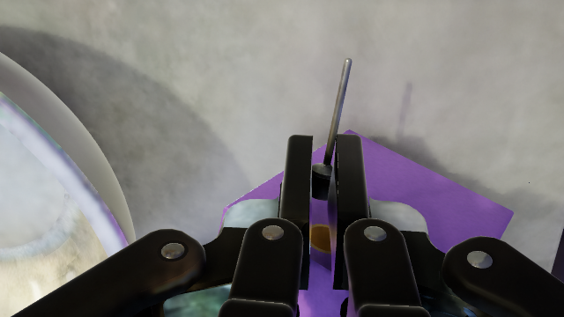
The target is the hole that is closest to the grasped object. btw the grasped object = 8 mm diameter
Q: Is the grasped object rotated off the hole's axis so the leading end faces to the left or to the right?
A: right
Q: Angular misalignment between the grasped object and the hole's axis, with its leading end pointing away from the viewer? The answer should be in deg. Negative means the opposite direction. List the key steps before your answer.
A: Leading end at [320, 195]
30 mm back along its center line: [342, 89]
If it were straight, that would be at [352, 98]
The difference has a component of 6.4 px away from the viewer
At about 1.51 px/mm, that's 6.4 / 1.51 = 4.2 mm
Its tail end leans asin(4.2 / 30) = 8° that way, so its leading end points toward the viewer
=> -8
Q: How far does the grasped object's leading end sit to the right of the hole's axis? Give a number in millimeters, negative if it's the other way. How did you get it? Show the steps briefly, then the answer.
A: Leading end at [320, 195], hole at [326, 238]
Gap along the axis ≈ 10.4 mm
Pushed straight in, it lands at [310, 225]
Its miss has a component of 19.3 px to the left
Scale that way ≈ 3.6 px/mm
Offset = 19.3 / 3.6 = 5.4 mm
=> -5.4
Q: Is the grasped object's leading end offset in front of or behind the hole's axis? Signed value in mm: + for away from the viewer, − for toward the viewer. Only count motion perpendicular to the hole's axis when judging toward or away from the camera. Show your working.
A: Leading end at [320, 195], hole at [326, 238]
Gap along the axis ≈ 10.4 mm
Pushed straight in, it lands at [310, 225]
Its miss has a component of 7.6 px away from the viewer
Scale that way ≈ 2.11 px/mm
Offset = 7.6 / 2.11 = 3.6 mm
=> 3.6
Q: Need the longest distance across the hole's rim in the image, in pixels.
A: 38 px
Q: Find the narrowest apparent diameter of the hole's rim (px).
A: 22 px
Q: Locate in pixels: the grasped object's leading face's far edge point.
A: [322, 190]
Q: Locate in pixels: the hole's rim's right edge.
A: [344, 245]
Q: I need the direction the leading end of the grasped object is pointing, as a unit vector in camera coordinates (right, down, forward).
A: [-0.16, 0.92, 0.36]
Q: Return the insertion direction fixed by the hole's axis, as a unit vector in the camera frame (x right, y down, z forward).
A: [-0.23, 0.84, 0.50]
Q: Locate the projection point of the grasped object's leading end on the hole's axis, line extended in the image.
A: [336, 208]
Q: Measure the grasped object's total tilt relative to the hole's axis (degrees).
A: 10°
